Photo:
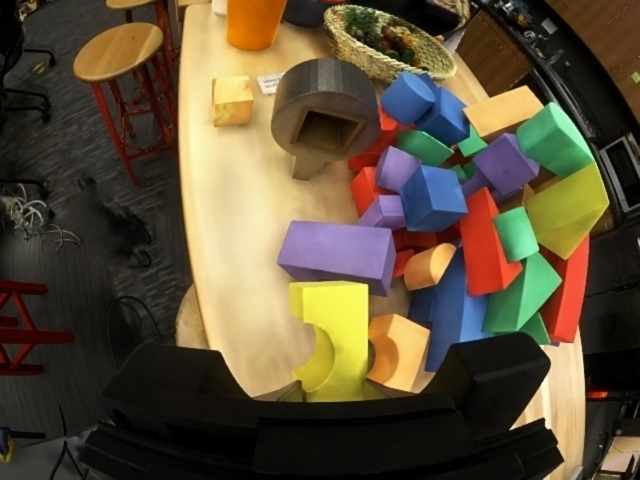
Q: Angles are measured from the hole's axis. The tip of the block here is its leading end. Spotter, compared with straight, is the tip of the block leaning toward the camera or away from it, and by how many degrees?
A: Toward the camera, 14°
